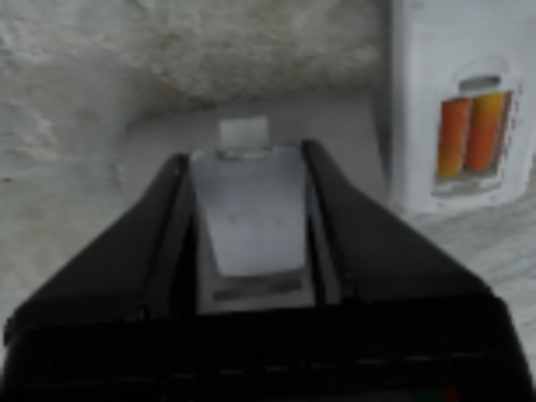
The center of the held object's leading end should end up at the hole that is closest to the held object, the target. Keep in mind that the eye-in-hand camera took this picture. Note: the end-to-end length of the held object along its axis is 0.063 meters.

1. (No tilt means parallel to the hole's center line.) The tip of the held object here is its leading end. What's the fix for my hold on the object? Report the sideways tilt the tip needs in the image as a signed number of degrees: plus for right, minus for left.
5°
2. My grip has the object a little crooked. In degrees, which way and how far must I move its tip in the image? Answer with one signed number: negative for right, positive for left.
-5°
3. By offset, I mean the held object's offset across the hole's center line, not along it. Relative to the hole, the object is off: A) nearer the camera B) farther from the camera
B
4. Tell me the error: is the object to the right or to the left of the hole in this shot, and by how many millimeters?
To the right, 3 millimeters
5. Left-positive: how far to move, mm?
3 mm
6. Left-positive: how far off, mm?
-3 mm
